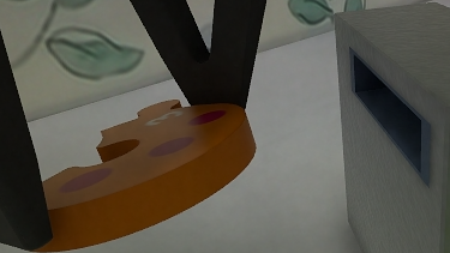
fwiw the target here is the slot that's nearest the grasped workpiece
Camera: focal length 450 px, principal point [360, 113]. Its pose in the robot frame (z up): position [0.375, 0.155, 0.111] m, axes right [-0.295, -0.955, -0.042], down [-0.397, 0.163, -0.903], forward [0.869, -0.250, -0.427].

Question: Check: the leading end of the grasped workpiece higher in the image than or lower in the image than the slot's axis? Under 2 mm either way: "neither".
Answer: neither
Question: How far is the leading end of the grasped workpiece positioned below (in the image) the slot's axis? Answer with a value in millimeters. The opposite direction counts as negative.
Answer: 1.6
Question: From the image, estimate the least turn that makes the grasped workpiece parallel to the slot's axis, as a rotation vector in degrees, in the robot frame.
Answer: [8, 0, 5]
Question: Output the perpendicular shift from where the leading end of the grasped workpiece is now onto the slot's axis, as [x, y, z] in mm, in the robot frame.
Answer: [0.8, 0.0, 1.4]
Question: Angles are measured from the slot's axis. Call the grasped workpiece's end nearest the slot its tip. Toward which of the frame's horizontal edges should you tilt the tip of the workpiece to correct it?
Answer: Toward the bottom edge
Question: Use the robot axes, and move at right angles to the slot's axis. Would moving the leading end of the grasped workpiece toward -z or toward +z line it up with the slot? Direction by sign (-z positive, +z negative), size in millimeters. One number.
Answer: -1.4
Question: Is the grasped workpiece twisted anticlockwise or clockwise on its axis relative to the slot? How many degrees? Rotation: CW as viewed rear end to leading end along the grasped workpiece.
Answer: 8 deg anticlockwise
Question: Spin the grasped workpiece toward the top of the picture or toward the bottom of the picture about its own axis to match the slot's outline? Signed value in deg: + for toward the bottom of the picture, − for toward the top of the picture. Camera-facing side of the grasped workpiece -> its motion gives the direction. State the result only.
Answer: 8
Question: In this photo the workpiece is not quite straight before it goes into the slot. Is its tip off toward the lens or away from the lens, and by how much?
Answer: Toward the lens, 8°
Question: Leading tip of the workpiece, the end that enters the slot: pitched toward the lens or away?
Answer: Toward the lens
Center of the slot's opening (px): [381, 103]
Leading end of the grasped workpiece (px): [251, 132]
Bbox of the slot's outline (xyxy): [353, 53, 421, 173]
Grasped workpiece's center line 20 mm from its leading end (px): [159, 157]
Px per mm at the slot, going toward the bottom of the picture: 4.2
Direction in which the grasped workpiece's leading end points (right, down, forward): [0.96, -0.26, 0.12]
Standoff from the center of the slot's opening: 30.7 mm
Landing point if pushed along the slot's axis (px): [382, 110]
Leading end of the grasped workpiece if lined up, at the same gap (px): [250, 125]
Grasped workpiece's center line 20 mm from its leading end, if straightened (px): [154, 149]
